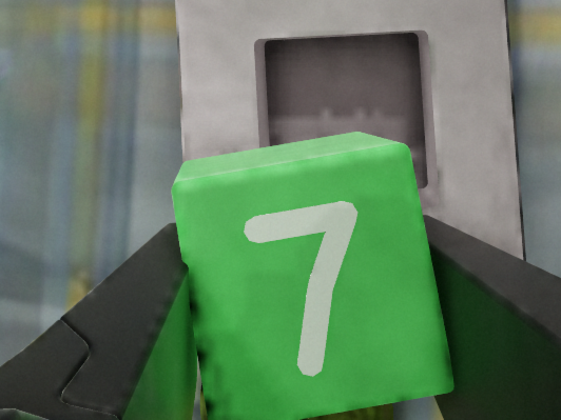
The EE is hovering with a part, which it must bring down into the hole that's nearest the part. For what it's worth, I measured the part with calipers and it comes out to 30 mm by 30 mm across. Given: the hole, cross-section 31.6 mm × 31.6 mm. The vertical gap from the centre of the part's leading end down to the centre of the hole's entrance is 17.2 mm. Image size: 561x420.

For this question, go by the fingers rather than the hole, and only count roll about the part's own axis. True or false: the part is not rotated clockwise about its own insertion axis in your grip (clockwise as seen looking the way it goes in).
True
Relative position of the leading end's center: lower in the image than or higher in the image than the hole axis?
lower
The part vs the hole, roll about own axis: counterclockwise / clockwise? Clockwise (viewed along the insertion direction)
counterclockwise
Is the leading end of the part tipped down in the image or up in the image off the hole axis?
down
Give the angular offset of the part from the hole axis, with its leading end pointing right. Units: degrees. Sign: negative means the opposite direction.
-9.9
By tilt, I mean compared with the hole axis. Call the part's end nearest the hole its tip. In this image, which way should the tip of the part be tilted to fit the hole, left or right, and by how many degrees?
Right, 9.9 degrees
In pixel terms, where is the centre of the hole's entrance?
x=344, y=120
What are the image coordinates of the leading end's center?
x=287, y=238
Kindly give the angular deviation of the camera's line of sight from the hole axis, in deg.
5.3
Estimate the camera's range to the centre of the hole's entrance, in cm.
13.8 cm
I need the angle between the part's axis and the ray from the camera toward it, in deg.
12.1
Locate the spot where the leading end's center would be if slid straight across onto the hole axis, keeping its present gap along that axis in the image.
x=344, y=130
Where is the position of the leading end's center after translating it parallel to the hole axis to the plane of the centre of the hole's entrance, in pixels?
x=294, y=215
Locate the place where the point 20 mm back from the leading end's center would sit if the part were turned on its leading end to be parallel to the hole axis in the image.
x=276, y=276
